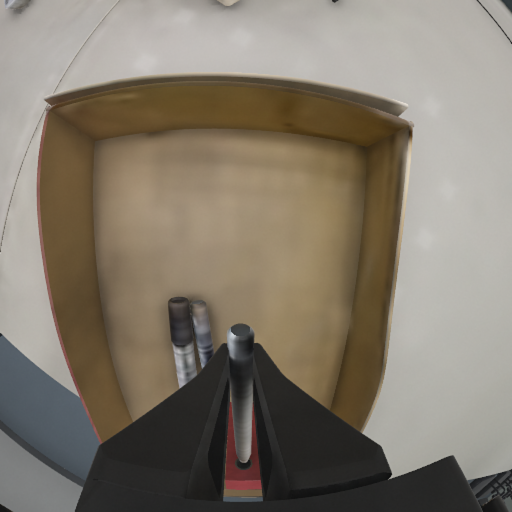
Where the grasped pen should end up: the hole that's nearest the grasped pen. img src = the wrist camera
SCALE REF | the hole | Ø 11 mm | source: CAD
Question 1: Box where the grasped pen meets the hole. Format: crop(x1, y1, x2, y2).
crop(190, 410, 290, 510)
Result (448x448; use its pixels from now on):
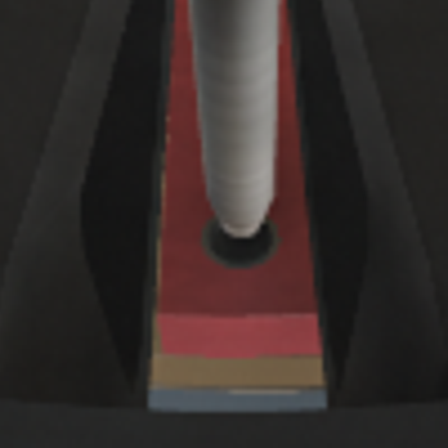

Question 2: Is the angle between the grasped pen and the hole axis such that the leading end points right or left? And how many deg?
0°

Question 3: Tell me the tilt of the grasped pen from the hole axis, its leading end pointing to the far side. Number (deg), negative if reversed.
13

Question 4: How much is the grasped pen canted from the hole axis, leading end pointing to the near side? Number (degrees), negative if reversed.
-13

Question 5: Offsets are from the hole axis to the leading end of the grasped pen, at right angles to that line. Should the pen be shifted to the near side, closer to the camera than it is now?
Yes

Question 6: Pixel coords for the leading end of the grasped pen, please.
[241, 223]

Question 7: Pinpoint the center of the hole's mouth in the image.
[240, 238]

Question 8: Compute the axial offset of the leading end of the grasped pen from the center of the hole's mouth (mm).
2

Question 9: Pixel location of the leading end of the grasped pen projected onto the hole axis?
[240, 233]

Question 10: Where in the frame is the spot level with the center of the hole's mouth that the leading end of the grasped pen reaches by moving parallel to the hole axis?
[241, 228]

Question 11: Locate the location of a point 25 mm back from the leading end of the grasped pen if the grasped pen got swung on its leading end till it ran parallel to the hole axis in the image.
[238, 145]
